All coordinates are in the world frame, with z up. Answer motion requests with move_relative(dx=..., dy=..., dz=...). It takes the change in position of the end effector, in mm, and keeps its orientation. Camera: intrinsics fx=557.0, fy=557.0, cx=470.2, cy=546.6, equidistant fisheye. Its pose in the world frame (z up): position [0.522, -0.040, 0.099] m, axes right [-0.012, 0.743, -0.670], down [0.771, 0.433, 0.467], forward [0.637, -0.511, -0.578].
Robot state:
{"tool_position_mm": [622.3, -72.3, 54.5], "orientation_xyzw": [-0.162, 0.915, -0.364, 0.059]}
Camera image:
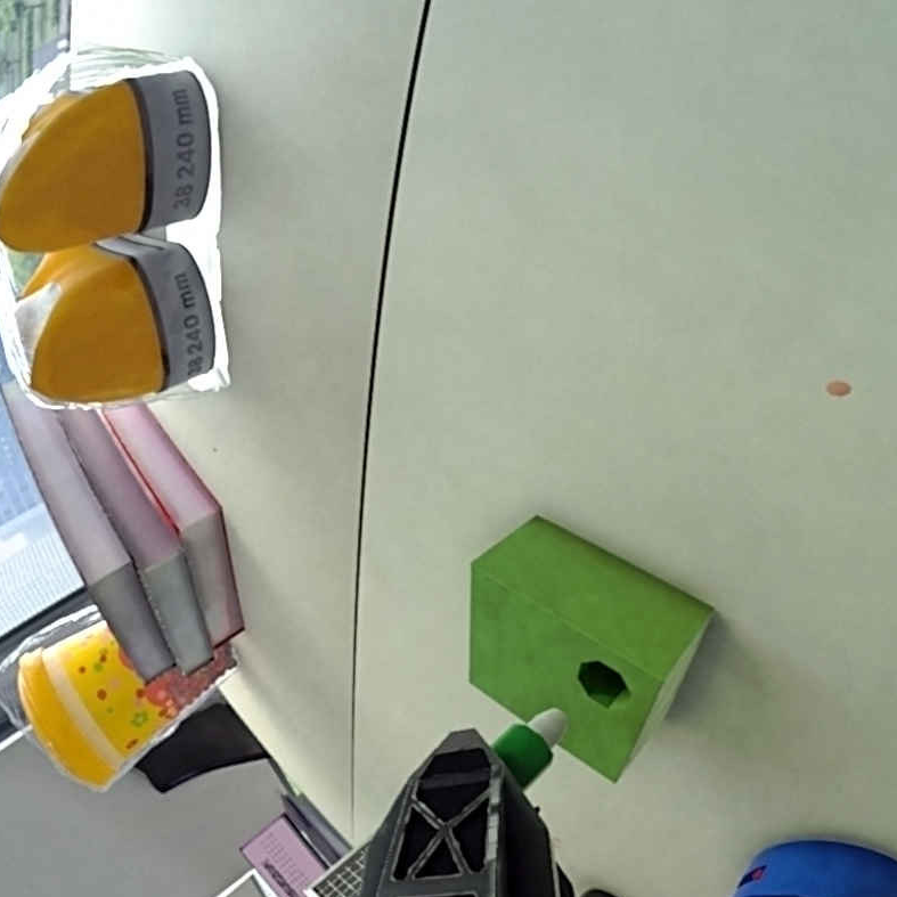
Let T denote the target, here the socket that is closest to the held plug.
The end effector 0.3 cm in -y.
move_relative(dx=0.0, dy=-3.0, dz=0.0)

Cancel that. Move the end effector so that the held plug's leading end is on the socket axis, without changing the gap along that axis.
move_relative(dx=-2.1, dy=3.2, dz=0.0)
